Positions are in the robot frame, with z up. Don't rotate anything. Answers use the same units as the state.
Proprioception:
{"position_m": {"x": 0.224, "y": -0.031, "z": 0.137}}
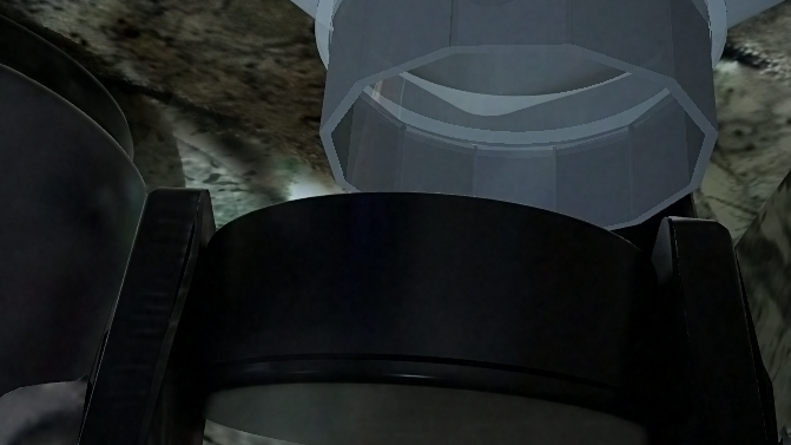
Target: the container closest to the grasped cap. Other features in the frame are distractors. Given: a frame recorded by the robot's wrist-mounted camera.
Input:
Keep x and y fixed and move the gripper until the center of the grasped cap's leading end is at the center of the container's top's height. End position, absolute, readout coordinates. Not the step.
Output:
{"x": 0.224, "y": -0.031, "z": 0.122}

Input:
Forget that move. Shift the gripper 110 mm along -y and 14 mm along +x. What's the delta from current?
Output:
{"x": 0.014, "y": -0.110, "z": 0.000}
